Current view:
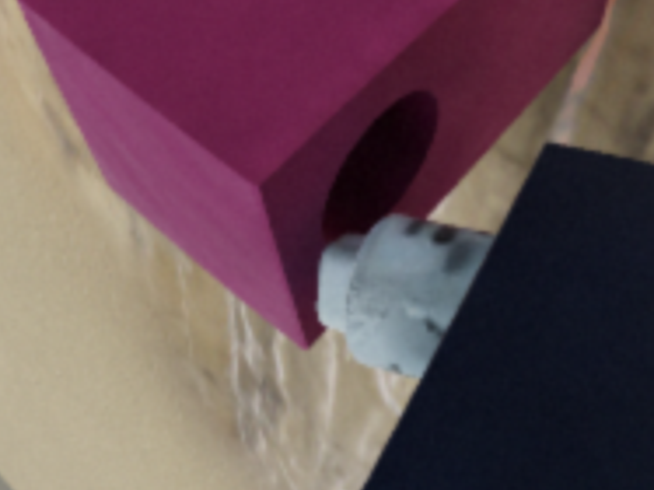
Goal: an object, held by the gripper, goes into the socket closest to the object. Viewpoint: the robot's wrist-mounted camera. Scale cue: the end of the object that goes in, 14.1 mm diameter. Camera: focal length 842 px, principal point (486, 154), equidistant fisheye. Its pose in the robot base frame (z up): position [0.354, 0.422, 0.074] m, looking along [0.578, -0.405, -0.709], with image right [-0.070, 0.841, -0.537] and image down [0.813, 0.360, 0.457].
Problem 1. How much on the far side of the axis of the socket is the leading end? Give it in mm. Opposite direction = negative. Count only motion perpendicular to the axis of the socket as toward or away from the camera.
-1.7
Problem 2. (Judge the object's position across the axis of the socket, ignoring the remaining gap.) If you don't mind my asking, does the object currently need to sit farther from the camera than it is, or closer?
farther
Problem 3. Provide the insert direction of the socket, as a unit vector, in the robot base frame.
[-0.20, -0.98, 0.00]
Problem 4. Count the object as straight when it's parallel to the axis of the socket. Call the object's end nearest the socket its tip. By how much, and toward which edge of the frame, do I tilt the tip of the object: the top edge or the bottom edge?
21° toward the top edge
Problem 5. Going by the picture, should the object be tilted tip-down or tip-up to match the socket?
tip-up
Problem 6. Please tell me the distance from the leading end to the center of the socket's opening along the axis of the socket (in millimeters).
2.6 mm
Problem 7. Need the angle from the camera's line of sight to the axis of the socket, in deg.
68°
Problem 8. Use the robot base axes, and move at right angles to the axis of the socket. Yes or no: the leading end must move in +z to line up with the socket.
no
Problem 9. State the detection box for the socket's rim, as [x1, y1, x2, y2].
[321, 89, 438, 247]
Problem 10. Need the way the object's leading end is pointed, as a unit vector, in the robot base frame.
[0.06, -0.96, 0.27]
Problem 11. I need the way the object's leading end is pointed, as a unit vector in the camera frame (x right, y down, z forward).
[-0.96, -0.18, 0.23]
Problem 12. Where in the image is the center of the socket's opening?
(383, 170)
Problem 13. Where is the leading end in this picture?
(331, 276)
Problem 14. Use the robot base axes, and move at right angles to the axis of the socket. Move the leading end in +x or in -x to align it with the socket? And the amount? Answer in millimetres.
-x, 5.4 mm
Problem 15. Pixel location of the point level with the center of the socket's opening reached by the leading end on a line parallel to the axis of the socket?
(310, 261)
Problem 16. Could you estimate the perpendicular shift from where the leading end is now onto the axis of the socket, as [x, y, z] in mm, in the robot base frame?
[-5.4, 1.1, -9.6]
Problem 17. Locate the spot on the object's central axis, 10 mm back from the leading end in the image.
(434, 301)
